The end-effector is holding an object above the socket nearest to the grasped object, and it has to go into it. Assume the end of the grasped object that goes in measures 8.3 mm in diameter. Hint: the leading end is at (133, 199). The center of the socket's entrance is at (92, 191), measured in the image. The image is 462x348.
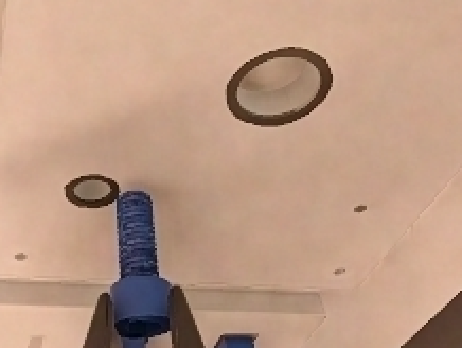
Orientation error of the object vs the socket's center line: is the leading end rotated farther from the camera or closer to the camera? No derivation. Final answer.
Closer

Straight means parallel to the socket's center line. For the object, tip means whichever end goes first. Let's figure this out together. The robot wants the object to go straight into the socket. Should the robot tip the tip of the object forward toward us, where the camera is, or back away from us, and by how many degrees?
Back away from us, 6 degrees.
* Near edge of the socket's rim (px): (91, 180)
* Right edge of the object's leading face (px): (152, 198)
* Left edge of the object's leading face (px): (115, 200)
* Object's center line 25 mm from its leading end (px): (142, 310)
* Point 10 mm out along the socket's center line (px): (93, 229)
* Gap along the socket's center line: 3.0 mm
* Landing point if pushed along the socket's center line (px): (132, 189)
